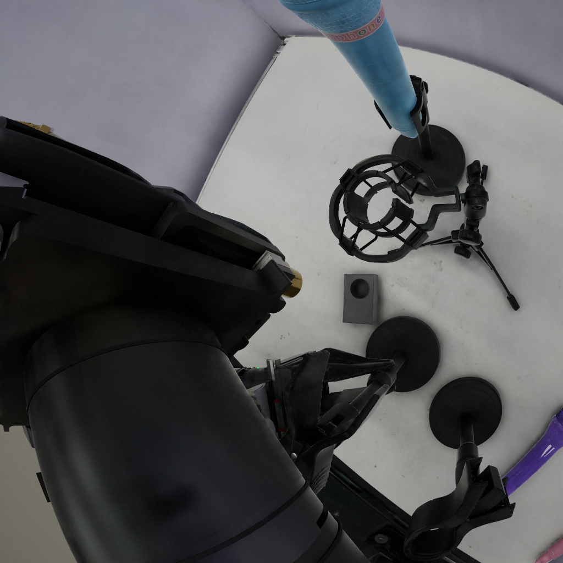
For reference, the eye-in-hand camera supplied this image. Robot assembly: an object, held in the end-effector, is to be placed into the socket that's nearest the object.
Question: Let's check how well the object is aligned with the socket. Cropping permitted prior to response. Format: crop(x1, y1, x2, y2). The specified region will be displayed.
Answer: crop(240, 210, 400, 370)
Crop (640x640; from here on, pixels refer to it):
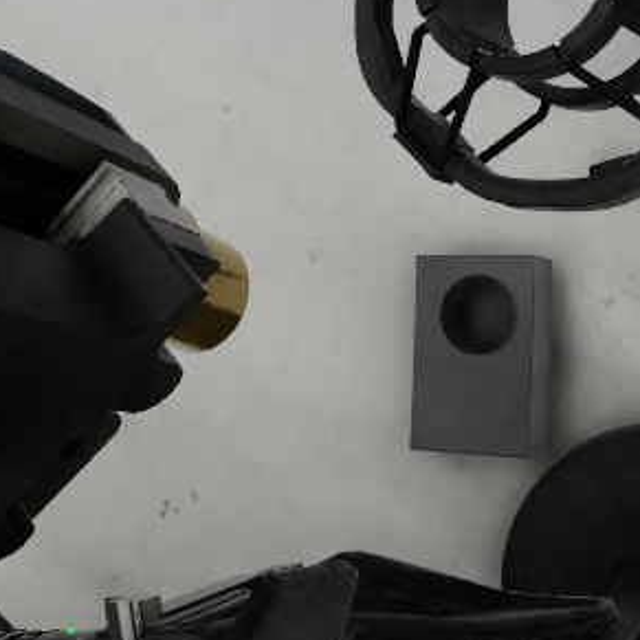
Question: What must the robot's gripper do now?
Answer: Swing the object's rear end 12° down in the image and 6° closer to the camera, pivoting on its leading end. Move the object 1.2 mm down in the image and 1.4 mm closer to the camera. Then slide it straight in.
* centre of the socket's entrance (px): (477, 315)
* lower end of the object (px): (202, 296)
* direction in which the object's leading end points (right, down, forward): [0.61, 0.25, 0.75]
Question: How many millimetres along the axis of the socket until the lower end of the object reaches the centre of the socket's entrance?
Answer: Can't tell exactly from this far: probably 162 to 203 mm. A closer look would help.
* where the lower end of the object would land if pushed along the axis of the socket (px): (474, 311)
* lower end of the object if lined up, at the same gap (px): (207, 302)
